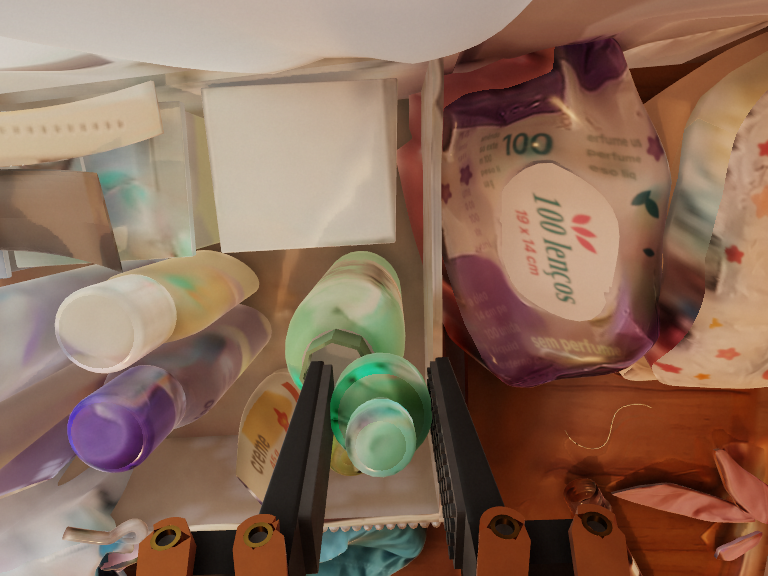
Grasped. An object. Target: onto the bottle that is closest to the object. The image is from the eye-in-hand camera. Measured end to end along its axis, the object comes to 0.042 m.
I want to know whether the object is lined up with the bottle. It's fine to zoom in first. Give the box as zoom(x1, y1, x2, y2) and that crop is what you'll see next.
zoom(260, 260, 560, 560)
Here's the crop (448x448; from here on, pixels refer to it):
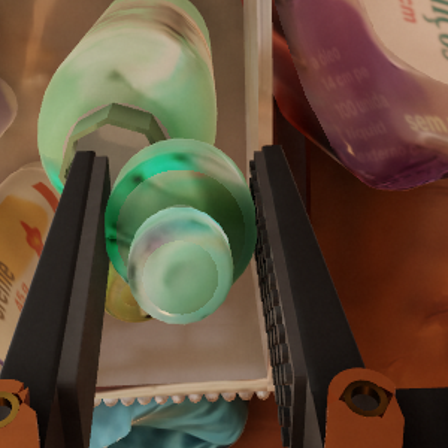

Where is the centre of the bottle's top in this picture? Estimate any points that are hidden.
[114, 171]

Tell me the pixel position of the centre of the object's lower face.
[180, 207]

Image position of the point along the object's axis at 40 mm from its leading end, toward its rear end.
[180, 273]

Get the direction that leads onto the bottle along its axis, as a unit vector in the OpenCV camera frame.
[0.02, -0.19, 0.98]

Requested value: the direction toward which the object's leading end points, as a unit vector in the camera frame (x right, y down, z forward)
[0.00, -0.08, 1.00]

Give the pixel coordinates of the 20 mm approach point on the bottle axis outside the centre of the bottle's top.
[104, 203]

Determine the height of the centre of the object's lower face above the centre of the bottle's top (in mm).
11.8 mm

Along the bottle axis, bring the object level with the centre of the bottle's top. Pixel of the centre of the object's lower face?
[181, 188]

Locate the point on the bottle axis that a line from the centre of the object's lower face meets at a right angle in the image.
[108, 189]

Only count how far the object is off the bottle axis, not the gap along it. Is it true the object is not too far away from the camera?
No

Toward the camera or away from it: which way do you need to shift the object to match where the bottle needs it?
Toward

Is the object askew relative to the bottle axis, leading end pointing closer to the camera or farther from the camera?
Farther

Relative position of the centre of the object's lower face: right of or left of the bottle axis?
Right

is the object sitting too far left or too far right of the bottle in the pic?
too far right
